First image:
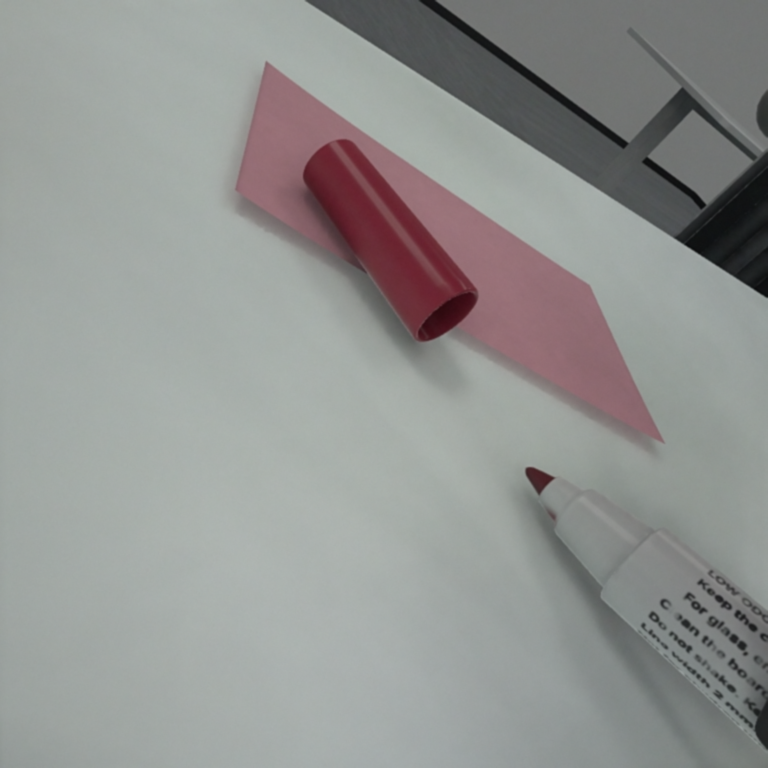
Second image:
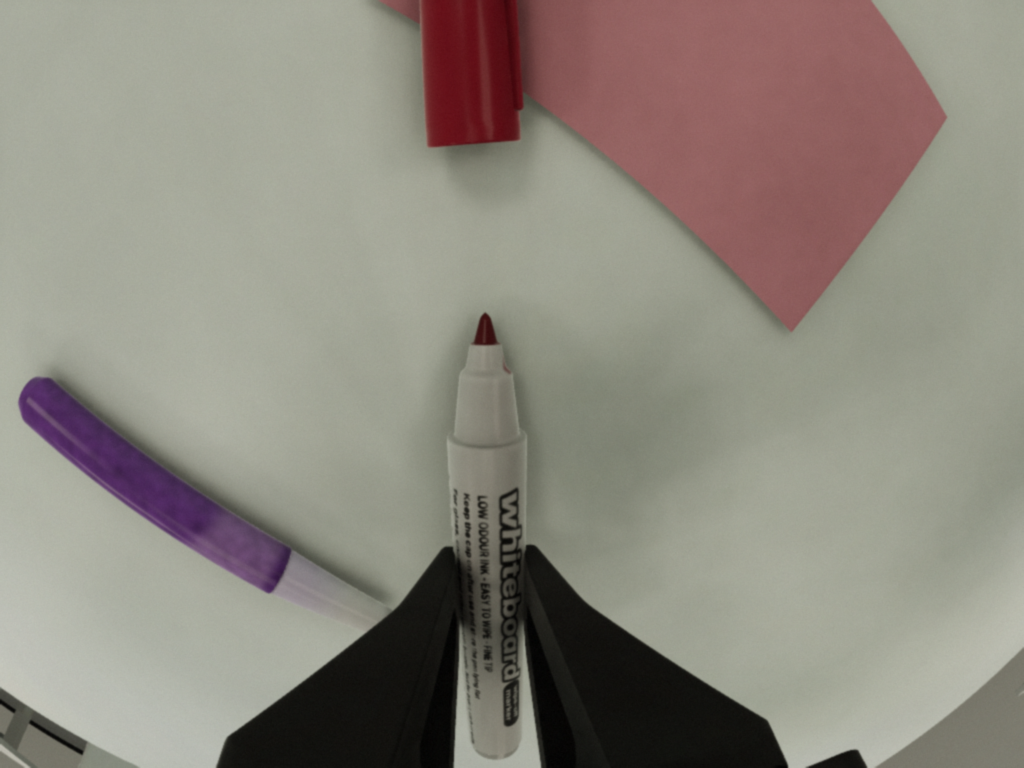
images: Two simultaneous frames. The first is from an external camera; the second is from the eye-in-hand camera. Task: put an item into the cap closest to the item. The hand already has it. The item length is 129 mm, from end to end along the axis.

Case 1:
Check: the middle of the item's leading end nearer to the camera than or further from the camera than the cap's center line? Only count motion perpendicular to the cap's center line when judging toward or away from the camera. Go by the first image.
Further
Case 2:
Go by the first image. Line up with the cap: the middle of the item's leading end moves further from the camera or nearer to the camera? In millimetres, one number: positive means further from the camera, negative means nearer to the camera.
-2.3
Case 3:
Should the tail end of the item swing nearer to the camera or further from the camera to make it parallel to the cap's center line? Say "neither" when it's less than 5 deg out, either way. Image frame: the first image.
Further
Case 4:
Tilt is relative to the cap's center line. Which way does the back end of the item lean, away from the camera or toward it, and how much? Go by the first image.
Toward the camera, 10 degrees.
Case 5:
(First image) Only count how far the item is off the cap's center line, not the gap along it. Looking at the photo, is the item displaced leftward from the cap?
Yes
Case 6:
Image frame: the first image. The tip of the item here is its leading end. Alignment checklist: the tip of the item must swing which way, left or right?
right
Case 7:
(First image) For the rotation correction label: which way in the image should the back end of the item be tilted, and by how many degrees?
Left, 12°
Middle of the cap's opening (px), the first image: (447, 316)
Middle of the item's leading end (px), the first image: (525, 467)
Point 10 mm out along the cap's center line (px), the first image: (477, 355)
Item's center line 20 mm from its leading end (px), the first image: (609, 541)
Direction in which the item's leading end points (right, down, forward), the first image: [-0.64, -0.59, 0.49]
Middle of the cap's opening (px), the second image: (474, 143)
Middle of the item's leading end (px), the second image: (485, 311)
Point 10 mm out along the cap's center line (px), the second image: (478, 201)
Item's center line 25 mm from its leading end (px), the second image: (486, 434)
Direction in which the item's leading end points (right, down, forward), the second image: [0.00, -0.97, -0.22]
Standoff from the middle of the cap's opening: 32.2 mm
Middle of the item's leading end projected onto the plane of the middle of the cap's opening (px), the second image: (472, 144)
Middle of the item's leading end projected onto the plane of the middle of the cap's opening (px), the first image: (427, 337)
